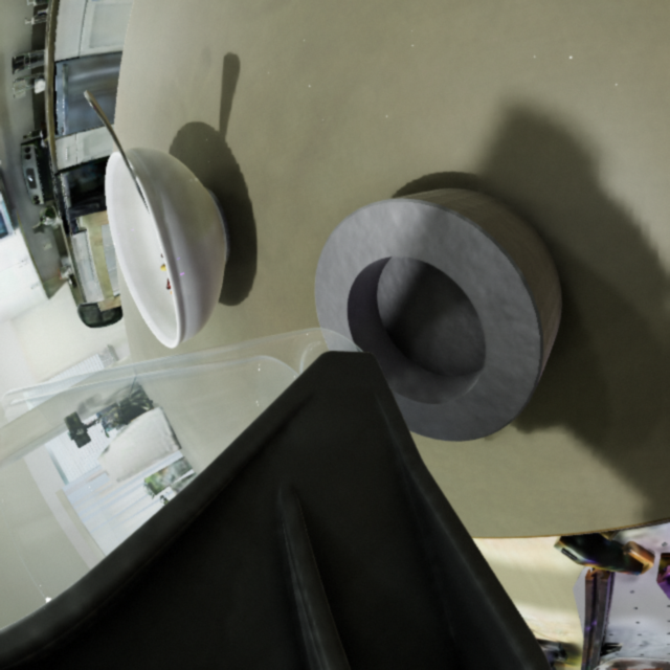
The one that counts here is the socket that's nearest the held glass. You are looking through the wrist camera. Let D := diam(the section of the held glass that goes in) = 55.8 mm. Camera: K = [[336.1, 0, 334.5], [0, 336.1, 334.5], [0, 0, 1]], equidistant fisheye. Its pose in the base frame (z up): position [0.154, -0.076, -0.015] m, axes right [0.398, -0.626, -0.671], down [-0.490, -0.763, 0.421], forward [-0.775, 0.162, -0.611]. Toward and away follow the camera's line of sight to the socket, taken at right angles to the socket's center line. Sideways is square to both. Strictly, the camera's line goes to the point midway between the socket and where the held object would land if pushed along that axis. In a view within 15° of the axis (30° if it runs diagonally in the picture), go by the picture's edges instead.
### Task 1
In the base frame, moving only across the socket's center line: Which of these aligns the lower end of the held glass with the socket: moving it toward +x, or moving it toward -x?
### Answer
+x

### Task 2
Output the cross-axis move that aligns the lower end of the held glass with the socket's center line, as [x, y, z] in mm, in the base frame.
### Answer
[9.7, 2.7, 0.0]

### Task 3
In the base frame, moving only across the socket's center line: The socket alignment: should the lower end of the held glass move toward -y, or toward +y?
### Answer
+y

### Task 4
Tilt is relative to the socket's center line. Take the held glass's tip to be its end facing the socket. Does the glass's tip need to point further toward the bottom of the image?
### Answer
No

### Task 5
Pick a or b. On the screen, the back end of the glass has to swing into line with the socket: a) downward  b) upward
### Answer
a

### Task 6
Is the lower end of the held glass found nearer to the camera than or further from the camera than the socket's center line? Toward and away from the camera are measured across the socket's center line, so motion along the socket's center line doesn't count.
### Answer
Further

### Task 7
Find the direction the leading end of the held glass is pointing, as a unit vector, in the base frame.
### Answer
[0.00, -0.12, -0.99]
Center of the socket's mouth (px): (409, 335)
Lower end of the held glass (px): (341, 402)
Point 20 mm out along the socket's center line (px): (375, 363)
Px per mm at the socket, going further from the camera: 2.1
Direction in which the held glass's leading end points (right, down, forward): [0.74, -0.33, 0.59]
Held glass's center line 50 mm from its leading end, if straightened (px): (207, 503)
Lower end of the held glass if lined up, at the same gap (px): (349, 383)
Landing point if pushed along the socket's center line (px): (398, 354)
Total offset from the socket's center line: 10.1 mm
